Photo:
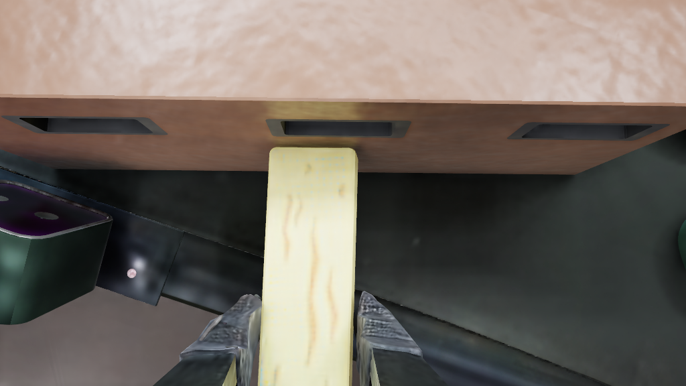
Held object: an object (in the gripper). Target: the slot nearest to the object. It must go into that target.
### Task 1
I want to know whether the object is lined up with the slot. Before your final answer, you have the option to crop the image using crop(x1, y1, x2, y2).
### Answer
crop(150, 36, 500, 386)
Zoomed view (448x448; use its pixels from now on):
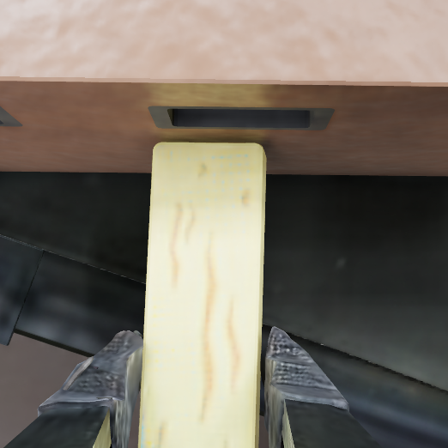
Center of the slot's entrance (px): [241, 118]
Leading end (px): [210, 146]
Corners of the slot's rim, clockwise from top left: [166, 108], [316, 110], [309, 128], [172, 126]
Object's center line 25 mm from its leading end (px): [206, 254]
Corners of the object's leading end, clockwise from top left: [152, 141], [263, 142], [266, 151], [162, 149]
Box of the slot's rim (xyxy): [166, 108, 316, 128]
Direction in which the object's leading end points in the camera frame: [0.03, -0.99, 0.13]
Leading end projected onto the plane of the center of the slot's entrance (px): [211, 139]
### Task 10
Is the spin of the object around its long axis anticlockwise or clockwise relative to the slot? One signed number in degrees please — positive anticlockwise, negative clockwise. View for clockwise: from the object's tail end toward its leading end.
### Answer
6
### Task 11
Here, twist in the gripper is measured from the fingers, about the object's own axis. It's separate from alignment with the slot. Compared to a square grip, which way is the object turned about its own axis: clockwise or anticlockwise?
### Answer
Anticlockwise
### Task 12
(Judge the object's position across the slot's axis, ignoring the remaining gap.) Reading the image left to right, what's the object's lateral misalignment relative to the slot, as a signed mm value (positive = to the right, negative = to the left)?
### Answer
-7 mm
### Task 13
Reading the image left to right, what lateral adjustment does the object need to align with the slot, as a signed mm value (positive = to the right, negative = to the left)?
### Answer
+7 mm
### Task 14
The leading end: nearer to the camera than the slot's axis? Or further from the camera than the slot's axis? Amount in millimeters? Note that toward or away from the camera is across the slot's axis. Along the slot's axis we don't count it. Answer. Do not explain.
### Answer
Further, 18 mm
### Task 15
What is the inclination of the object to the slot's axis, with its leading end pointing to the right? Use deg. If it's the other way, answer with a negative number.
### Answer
1
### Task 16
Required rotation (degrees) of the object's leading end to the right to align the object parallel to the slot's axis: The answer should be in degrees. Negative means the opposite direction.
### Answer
-1
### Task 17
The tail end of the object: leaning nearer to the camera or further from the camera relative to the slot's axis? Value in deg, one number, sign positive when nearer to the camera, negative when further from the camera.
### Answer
-1
